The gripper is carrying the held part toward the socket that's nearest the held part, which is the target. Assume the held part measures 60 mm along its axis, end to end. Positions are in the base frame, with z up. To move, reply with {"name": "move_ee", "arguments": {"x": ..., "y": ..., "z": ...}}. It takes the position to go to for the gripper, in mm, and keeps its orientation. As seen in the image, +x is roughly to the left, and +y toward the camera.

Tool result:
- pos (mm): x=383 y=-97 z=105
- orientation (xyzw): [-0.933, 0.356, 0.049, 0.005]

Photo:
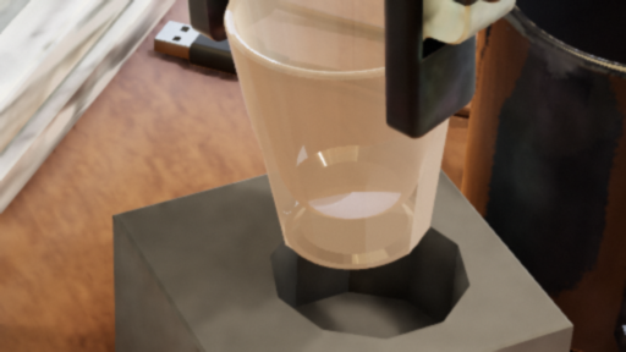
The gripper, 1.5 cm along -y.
{"name": "move_ee", "arguments": {"x": 383, "y": -112, "z": 105}}
